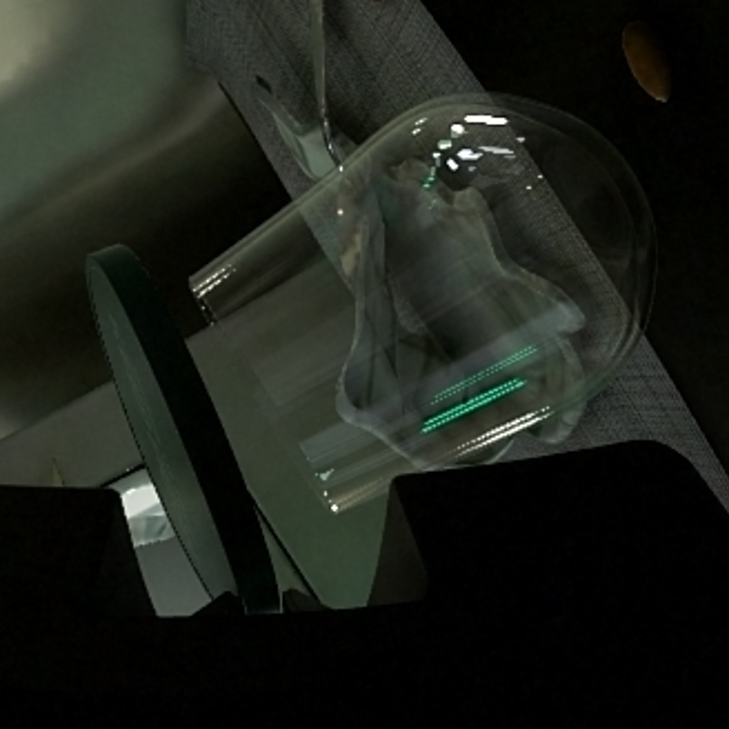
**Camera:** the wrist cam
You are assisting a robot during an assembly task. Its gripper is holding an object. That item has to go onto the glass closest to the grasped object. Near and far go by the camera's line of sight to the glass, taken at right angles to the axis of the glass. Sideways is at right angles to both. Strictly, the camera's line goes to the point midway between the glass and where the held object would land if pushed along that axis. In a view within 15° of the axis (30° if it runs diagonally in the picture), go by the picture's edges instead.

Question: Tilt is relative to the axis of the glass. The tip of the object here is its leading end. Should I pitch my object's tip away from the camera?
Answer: No.
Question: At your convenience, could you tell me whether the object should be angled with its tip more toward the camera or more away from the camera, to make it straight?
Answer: Toward
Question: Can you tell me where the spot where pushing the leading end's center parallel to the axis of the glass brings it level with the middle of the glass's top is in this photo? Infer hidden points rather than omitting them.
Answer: (263, 395)
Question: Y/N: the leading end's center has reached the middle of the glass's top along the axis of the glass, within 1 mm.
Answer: no
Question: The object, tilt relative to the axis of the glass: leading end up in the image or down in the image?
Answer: down
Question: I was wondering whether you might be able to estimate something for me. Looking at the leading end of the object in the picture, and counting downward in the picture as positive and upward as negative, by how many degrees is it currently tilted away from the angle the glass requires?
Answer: +9°
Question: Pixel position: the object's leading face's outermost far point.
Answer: (165, 445)
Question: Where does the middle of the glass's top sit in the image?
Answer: (258, 398)
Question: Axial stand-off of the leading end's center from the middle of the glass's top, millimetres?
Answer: 18.6 mm
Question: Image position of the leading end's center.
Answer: (187, 438)
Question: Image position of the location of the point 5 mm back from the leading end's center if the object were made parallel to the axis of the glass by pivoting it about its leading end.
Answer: (166, 450)
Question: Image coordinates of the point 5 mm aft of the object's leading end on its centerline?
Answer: (165, 447)
